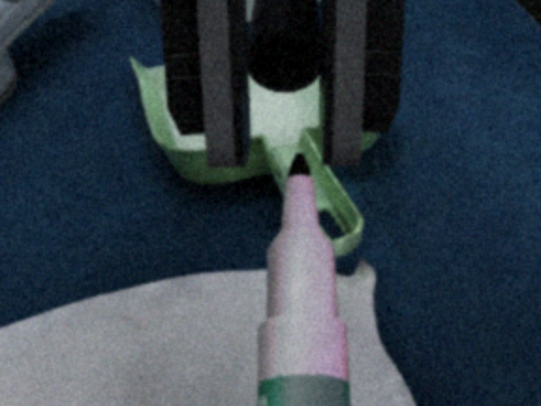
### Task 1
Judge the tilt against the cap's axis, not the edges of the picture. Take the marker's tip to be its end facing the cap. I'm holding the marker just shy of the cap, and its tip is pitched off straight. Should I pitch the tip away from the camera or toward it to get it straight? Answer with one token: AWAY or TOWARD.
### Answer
AWAY
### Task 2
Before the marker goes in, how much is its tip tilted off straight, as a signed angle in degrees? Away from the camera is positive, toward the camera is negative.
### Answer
-14°
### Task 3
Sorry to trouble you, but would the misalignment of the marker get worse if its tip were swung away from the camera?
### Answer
No
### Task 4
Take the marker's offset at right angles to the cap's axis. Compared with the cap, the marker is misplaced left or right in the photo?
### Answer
Right
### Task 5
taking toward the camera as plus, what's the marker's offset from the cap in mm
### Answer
-5.7 mm
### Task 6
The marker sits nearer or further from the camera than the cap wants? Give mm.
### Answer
Further, 5.7 mm.
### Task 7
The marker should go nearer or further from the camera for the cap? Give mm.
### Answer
Nearer, 5.7 mm.
